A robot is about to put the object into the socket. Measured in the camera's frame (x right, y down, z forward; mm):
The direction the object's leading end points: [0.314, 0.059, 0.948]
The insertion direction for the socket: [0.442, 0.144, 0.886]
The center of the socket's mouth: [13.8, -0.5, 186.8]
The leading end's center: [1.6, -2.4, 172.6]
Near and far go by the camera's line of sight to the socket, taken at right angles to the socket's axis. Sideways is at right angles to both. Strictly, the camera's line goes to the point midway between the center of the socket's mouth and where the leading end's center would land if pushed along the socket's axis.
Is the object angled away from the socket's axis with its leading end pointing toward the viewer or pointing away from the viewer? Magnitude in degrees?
Away, 9°
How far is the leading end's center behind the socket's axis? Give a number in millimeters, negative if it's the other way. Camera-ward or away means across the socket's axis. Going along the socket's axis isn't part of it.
+4
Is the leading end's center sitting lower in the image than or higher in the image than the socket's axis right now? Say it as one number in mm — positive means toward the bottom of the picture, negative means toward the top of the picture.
+2
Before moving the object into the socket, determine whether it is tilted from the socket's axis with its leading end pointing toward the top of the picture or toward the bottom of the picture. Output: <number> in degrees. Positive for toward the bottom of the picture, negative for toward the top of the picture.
-2
